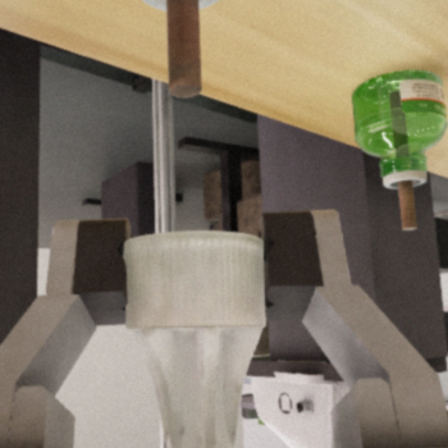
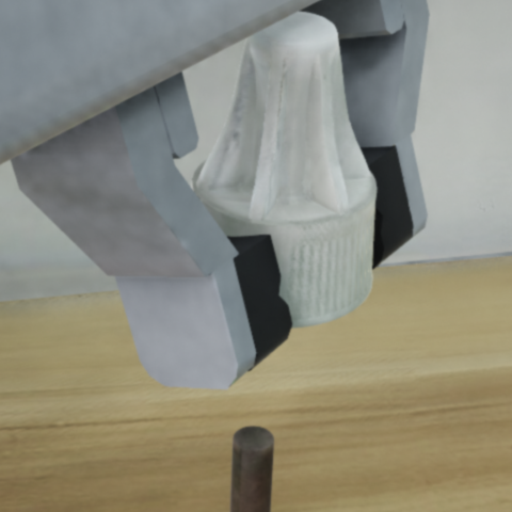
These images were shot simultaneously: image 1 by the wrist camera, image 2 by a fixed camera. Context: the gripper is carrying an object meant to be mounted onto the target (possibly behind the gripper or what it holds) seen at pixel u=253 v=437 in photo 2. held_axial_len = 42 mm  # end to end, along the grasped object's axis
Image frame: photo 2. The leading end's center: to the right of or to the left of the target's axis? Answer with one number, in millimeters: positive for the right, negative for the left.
2.8
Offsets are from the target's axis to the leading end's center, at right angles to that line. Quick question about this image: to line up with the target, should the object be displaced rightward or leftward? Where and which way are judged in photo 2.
It should be displaced leftward.
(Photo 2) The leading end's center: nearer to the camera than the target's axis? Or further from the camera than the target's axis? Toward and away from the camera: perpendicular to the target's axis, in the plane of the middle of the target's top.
nearer
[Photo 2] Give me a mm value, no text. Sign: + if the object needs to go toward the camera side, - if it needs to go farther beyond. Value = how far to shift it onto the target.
-1.2
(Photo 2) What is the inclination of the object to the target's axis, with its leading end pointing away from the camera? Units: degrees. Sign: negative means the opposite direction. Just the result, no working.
0
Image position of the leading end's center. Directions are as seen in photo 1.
(192, 242)
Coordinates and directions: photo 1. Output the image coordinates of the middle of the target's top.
(185, 91)
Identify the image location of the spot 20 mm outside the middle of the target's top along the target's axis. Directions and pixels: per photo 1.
(188, 185)
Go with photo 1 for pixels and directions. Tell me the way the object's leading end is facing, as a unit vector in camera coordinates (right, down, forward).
[-0.03, -0.99, 0.17]
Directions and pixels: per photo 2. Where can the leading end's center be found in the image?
(279, 280)
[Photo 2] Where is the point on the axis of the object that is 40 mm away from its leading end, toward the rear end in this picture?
(291, 37)
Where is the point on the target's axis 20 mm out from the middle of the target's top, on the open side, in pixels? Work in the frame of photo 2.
(258, 335)
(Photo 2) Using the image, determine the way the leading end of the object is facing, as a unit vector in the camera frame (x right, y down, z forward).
[-0.06, 0.88, 0.48]
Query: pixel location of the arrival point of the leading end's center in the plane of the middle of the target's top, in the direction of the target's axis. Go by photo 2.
(270, 442)
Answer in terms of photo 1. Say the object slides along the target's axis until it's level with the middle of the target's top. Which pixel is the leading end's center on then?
(187, 97)
